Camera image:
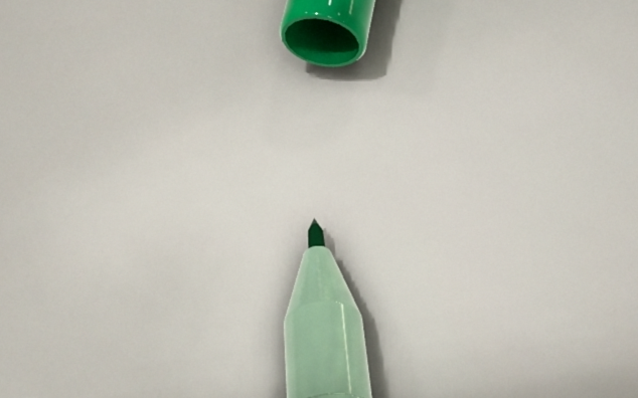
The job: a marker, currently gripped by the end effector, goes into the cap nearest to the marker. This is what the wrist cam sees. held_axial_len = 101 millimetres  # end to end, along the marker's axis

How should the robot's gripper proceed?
Tilt the marker's tail end 13 degrees left and 15 degrees away from the camera, pivoting on its leading end. Shift the marker 3.5 mm left and 3.8 mm toward the camera. Then slide it straight in.
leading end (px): (314,217)
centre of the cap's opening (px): (321,42)
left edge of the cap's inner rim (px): (284,34)
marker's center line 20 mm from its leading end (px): (327,372)
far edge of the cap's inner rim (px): (317,63)
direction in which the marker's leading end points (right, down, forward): [-0.06, -0.81, 0.59]
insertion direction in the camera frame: [0.19, -0.90, 0.38]
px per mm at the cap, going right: 8.4
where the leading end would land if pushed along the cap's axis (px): (346,65)
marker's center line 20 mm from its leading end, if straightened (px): (278,385)
